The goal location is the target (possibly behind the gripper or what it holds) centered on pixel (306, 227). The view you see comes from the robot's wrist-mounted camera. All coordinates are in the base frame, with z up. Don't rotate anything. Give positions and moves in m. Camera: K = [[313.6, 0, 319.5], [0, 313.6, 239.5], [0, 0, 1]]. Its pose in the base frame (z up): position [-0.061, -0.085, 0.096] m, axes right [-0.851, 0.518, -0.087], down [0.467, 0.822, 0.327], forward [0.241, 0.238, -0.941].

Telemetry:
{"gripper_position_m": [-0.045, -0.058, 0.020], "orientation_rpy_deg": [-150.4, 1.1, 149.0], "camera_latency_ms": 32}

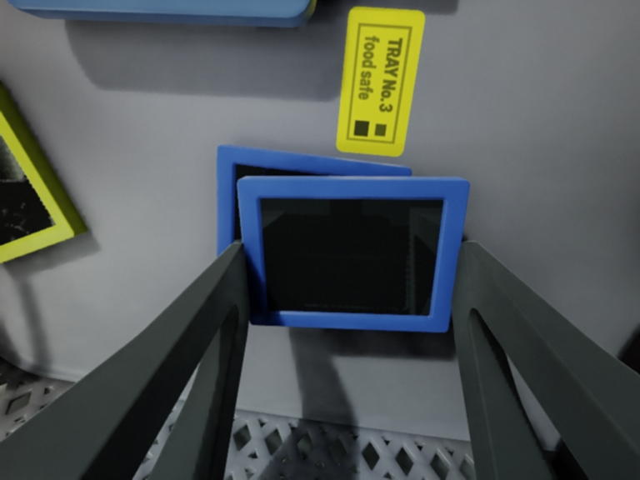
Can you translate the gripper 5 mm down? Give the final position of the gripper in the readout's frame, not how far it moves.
[-0.045, -0.058, 0.015]
